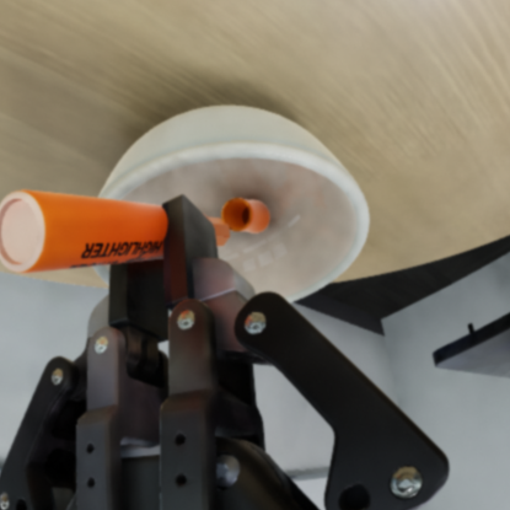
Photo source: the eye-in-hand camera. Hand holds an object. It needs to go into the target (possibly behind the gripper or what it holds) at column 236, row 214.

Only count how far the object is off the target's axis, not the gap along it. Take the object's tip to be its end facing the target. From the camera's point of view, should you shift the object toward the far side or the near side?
The far side

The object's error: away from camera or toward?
Toward the camera.

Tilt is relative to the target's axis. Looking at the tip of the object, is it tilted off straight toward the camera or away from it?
Away

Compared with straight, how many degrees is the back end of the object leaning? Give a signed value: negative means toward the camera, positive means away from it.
-4°

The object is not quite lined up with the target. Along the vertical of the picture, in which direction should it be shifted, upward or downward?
Upward

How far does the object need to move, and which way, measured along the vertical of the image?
9 mm toward the top

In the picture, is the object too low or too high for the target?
It's too low in the picture.
